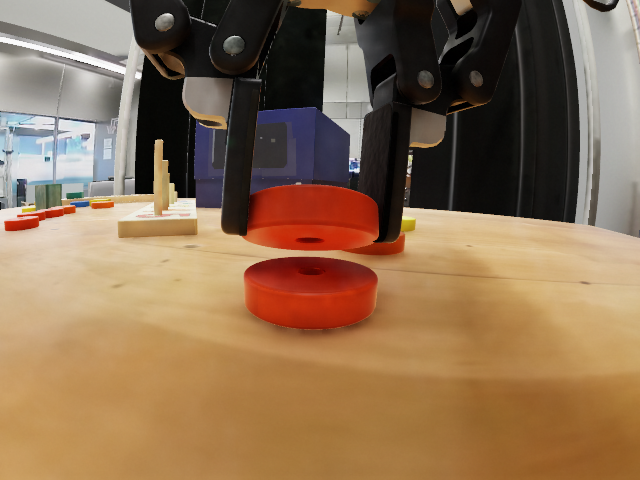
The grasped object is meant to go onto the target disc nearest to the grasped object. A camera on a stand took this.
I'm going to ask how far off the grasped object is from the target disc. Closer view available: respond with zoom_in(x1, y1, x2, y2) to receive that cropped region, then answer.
zoom_in(180, 140, 430, 390)
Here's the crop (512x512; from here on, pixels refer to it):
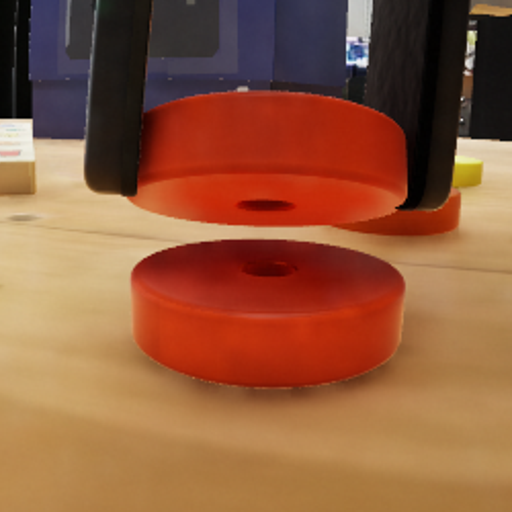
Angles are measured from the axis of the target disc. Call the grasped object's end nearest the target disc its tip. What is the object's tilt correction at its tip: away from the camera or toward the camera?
The tip needs 21° away from the camera.
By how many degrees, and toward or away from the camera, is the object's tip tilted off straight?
21 degrees, toward the camera.
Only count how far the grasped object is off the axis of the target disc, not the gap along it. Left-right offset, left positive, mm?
0.6 mm
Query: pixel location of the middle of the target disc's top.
(268, 268)
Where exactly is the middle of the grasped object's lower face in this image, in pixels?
(265, 205)
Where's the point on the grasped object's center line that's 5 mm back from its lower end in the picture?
(266, 168)
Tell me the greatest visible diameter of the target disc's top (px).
275 px
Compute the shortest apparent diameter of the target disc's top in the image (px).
77 px
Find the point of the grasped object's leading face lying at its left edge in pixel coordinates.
(126, 203)
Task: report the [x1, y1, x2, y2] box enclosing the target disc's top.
[130, 237, 405, 314]
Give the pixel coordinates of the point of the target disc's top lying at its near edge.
(267, 316)
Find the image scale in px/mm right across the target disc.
7.4
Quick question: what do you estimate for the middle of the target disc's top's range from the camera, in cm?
8.7 cm
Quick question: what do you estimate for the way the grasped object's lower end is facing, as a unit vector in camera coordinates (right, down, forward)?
[-0.01, 0.98, -0.19]
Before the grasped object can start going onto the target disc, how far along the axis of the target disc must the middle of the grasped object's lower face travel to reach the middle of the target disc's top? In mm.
8.7 mm
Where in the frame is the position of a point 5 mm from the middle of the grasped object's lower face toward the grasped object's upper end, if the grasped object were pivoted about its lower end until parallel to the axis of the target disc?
(266, 167)
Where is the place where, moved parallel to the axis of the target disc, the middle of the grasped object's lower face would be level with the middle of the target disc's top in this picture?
(263, 270)
